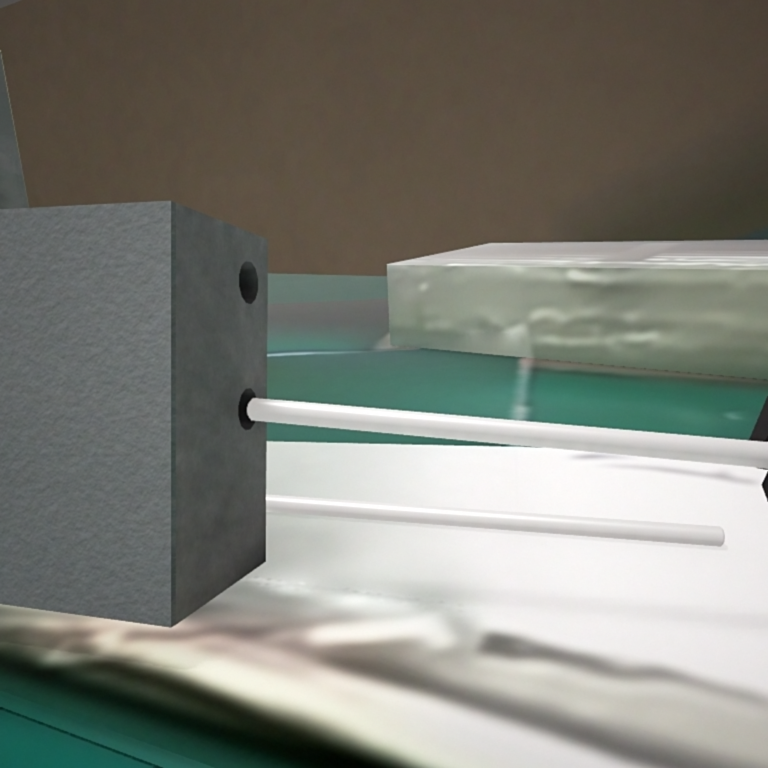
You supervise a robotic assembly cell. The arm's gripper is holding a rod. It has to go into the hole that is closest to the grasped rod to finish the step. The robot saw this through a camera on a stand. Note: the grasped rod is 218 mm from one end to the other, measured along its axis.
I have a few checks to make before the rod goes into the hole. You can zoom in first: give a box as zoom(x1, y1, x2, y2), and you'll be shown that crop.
zoom(210, 300, 390, 480)
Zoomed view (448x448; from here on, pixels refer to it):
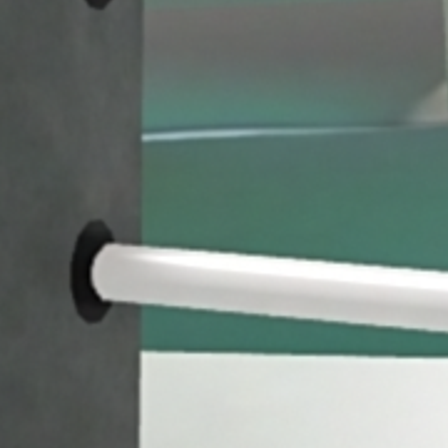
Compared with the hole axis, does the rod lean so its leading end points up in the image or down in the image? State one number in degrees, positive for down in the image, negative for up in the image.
-3
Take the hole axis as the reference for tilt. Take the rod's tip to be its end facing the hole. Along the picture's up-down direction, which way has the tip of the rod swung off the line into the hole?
Upward
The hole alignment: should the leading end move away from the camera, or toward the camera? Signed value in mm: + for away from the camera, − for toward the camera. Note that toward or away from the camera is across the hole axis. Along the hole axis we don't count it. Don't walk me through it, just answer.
4.7
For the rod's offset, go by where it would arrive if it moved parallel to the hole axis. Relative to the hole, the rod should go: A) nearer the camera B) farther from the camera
B
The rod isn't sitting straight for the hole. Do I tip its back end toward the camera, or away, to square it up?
Toward
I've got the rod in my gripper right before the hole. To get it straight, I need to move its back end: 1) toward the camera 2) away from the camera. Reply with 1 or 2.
1
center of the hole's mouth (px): [95, 271]
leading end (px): [100, 271]
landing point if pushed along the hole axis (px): [70, 269]
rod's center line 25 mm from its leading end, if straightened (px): [384, 282]
